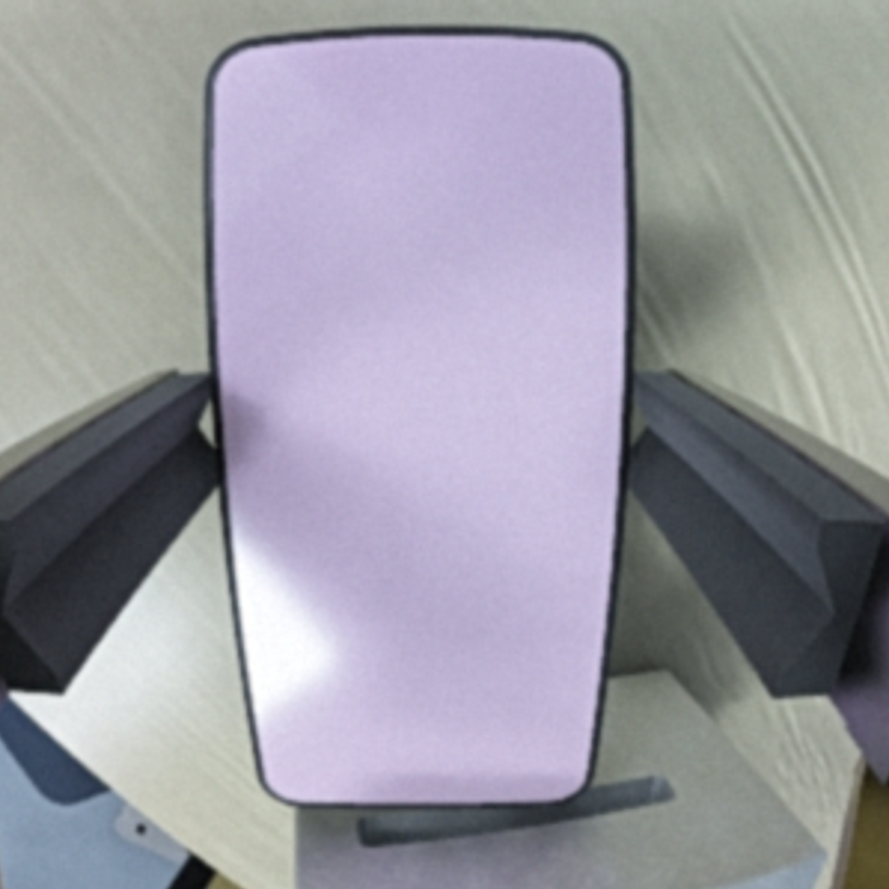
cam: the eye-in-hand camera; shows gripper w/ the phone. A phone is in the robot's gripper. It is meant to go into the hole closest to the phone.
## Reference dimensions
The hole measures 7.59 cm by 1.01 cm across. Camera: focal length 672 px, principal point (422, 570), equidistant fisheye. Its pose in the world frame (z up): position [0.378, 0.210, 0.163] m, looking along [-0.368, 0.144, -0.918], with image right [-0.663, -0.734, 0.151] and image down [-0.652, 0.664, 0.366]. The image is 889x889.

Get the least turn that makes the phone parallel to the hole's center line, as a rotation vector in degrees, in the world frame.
[-1, -1, 0]
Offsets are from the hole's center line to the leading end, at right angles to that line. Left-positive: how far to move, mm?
-22.2 mm
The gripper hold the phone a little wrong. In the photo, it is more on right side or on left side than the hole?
Left side
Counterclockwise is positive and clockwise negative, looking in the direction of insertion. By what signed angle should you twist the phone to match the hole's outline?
+9°
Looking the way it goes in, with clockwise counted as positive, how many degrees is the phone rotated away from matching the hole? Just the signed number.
+9
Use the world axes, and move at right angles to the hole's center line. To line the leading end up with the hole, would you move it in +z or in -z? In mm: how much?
+z, 3.7 mm
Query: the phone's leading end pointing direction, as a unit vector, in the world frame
[-0.75, 0.66, 0.02]
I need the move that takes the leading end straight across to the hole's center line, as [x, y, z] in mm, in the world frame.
[-14.5, -16.5, 3.7]
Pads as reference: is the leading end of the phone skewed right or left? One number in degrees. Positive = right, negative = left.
0
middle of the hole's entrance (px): (523, 812)
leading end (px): (425, 801)
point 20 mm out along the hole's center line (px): (530, 743)
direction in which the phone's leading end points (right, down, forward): [0.01, 0.94, 0.35]
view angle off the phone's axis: 50°
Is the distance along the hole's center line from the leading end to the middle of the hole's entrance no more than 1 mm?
no
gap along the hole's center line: 3.9 mm
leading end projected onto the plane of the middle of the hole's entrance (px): (426, 814)
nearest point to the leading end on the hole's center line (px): (525, 800)
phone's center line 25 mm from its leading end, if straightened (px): (424, 710)
